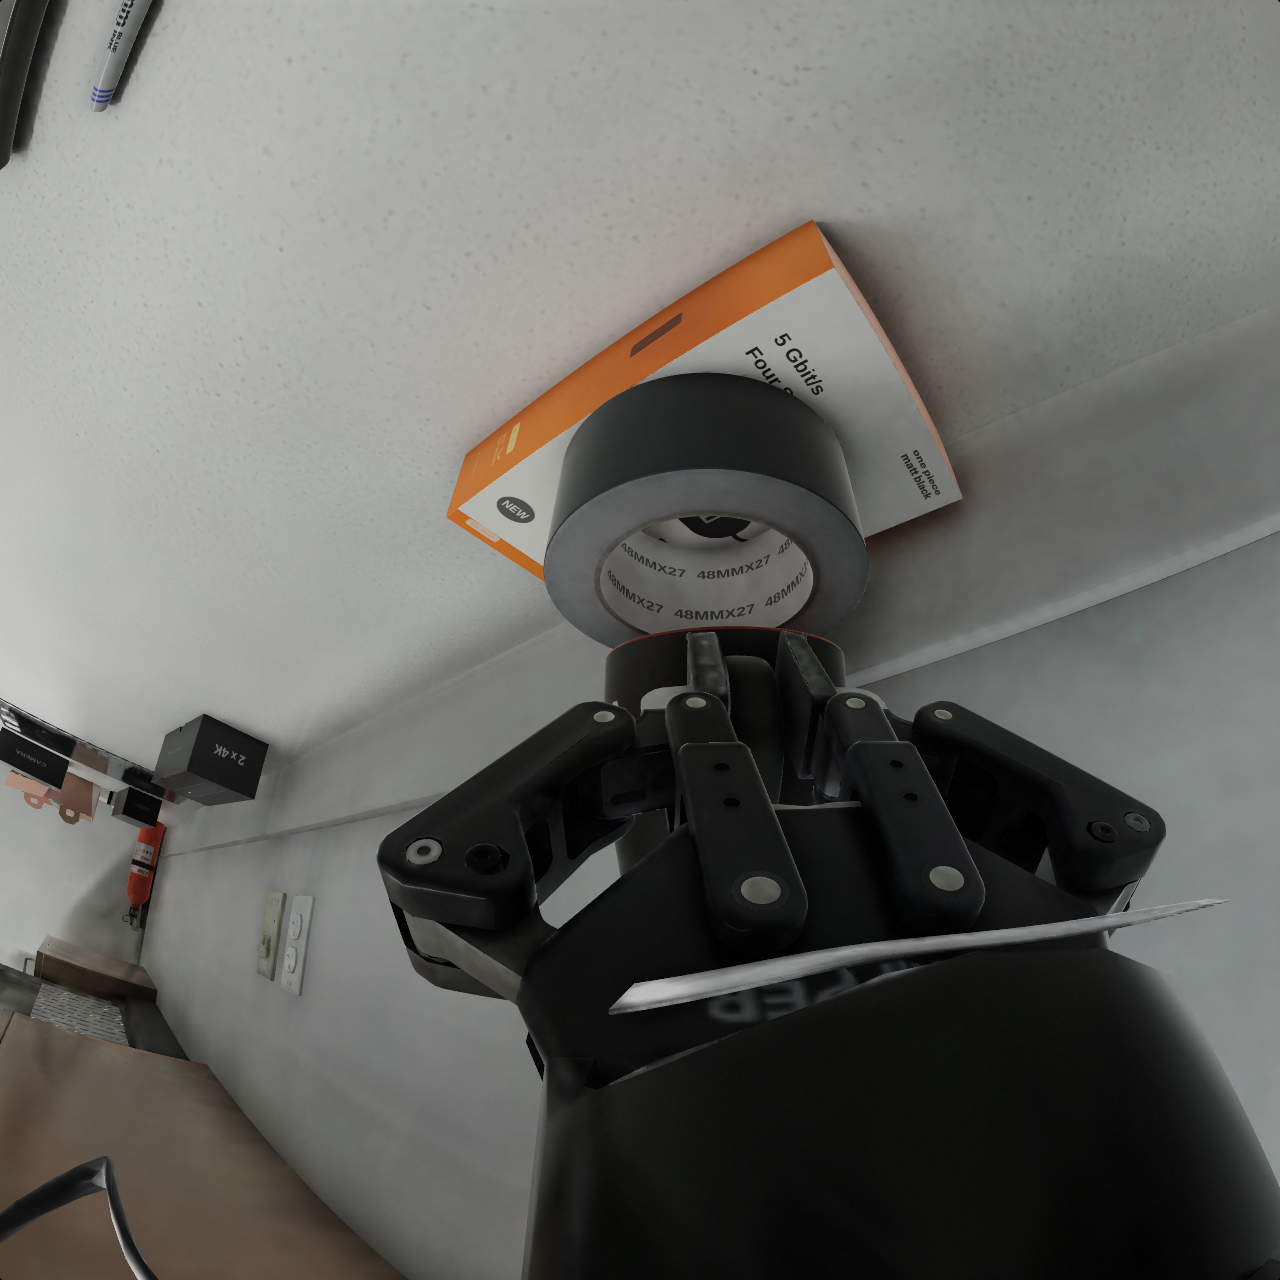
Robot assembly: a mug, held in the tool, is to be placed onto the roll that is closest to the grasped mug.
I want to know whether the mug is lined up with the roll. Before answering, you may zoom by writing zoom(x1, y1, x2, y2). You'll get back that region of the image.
zoom(430, 290, 1030, 890)
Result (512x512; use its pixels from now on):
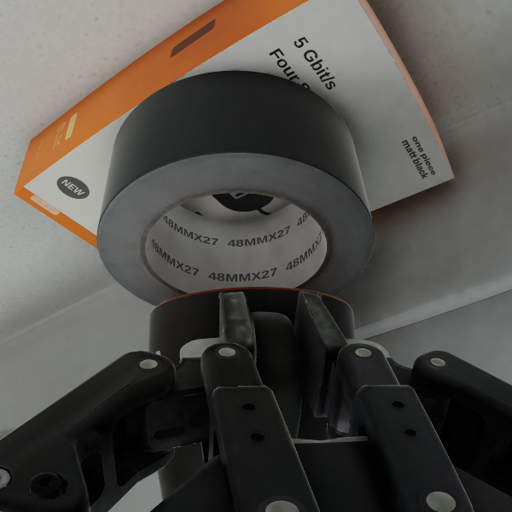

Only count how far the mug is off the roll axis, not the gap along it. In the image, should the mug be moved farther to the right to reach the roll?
No

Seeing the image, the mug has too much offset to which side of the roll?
The right

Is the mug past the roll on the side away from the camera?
Yes

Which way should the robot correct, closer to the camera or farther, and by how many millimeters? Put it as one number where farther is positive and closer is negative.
-20.5 mm

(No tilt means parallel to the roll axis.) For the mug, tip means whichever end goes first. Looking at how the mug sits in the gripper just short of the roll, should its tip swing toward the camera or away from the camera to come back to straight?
Its tip should swing 14.4° away from the camera.

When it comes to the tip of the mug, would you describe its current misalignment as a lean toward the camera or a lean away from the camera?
Toward

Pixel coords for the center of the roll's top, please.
(236, 254)

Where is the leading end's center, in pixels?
(251, 317)

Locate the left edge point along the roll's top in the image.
(99, 258)

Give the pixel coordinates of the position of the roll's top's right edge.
(373, 251)

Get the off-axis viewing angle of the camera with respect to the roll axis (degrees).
53.9°

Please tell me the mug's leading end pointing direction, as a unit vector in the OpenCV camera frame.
[0.02, -0.96, 0.29]

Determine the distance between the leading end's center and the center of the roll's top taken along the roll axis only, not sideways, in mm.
18.9 mm

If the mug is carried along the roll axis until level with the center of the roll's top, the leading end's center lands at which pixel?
(250, 280)
